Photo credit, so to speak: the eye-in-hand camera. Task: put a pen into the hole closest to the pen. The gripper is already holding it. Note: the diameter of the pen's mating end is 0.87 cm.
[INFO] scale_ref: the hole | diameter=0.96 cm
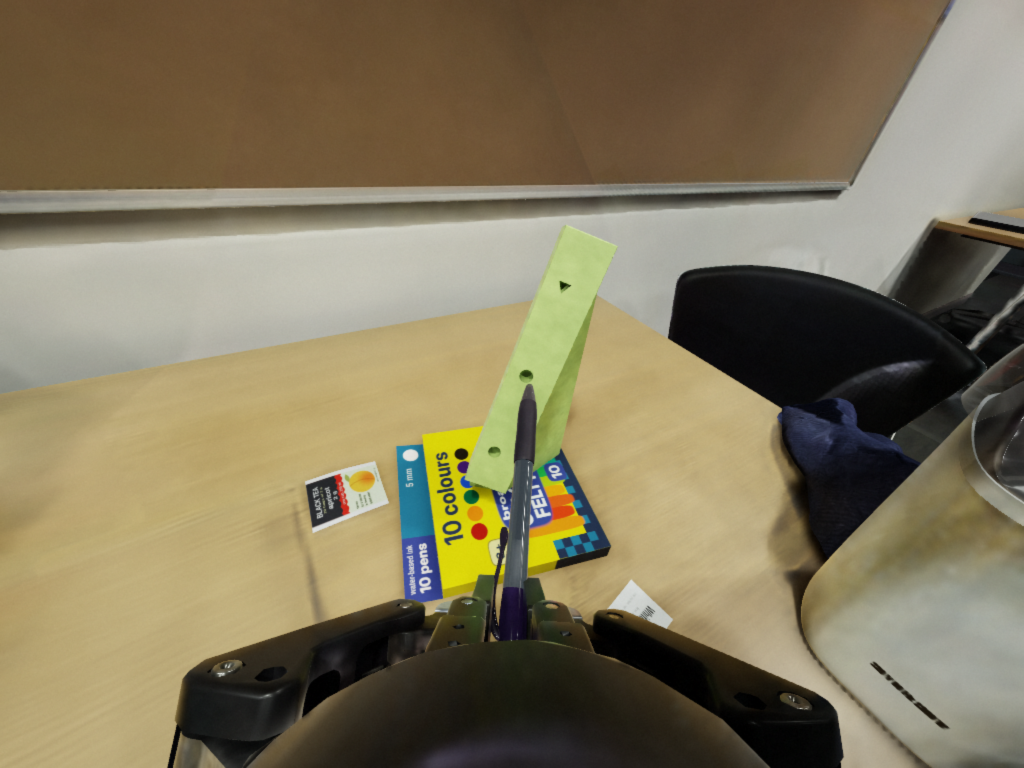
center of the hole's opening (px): (526, 376)
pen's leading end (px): (529, 385)
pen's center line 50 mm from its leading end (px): (523, 458)
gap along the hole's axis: 32.4 mm
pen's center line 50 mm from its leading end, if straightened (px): (529, 422)
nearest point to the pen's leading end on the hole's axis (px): (525, 393)

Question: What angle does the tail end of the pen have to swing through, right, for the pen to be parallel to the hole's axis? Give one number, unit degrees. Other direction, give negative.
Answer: 3

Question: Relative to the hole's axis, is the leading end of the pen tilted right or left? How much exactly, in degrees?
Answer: right, 3°

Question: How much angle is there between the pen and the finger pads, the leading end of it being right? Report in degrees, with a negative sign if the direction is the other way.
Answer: 3

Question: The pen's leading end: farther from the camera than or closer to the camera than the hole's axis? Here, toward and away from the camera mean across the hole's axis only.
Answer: closer

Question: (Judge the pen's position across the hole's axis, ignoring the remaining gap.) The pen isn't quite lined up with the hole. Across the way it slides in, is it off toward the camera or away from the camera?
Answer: toward

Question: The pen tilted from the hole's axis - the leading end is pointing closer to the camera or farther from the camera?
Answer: closer

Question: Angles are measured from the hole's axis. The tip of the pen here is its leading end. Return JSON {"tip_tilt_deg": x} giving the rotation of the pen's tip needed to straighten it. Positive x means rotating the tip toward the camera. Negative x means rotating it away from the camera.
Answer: {"tip_tilt_deg": -29}
